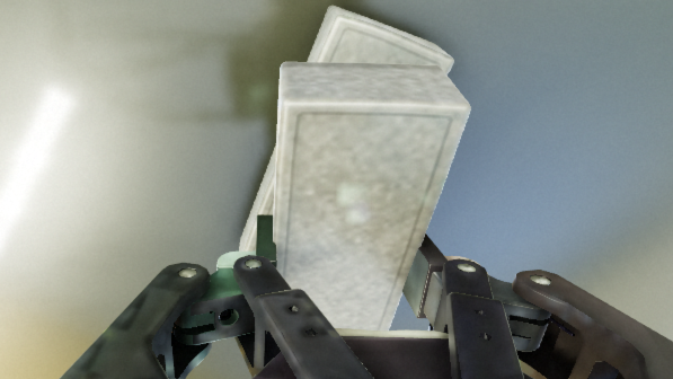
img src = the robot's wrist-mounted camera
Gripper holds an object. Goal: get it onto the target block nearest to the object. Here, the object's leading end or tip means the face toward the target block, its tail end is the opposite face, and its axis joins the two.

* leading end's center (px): (332, 219)
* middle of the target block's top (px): (328, 183)
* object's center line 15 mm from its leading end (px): (336, 245)
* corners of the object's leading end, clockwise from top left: (280, 58), (441, 63), (363, 317), (266, 314)
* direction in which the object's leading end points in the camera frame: [0.02, -0.68, 0.73]
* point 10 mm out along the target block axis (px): (330, 195)
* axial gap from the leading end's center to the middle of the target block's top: 22.5 mm
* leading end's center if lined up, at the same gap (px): (333, 210)

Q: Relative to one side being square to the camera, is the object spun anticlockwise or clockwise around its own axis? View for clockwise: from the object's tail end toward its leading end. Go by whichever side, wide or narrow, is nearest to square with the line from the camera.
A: clockwise

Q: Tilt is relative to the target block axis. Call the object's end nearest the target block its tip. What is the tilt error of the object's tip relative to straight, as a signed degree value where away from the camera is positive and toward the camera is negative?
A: -7.0°

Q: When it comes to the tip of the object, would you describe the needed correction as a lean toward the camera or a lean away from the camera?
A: Away

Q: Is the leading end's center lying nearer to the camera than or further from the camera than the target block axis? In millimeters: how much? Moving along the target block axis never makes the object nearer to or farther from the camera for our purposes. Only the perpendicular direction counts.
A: 4.2 mm further

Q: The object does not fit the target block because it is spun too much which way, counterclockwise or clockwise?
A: counterclockwise

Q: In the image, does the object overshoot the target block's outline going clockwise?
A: No.
